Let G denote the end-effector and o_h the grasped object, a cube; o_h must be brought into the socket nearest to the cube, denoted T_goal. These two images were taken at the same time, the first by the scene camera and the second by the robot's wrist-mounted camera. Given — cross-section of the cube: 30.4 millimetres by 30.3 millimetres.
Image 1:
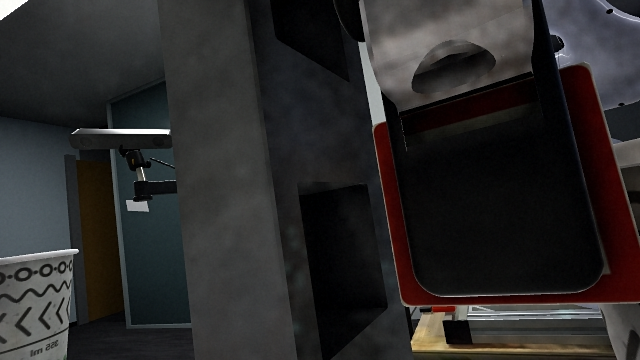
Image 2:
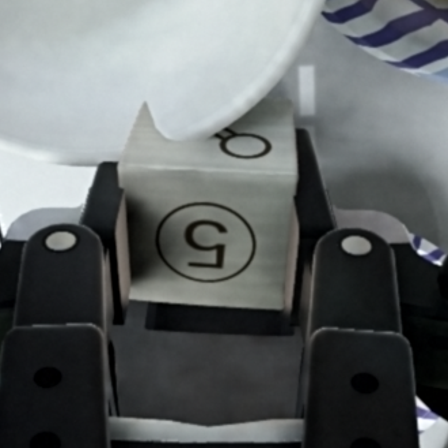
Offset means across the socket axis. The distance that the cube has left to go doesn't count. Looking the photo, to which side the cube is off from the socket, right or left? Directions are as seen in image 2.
Left
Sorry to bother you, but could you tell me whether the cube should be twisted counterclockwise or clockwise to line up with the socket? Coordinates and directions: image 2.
Counterclockwise
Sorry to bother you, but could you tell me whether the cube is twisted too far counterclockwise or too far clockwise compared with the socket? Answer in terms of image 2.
Clockwise
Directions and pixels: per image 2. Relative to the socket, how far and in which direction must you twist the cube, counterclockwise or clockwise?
Twist it 3° counterclockwise.
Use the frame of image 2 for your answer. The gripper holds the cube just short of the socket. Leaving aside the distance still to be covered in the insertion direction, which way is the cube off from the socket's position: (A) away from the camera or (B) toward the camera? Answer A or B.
B
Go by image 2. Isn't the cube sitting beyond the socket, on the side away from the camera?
No
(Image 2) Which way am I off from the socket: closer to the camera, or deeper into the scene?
Closer to the camera.
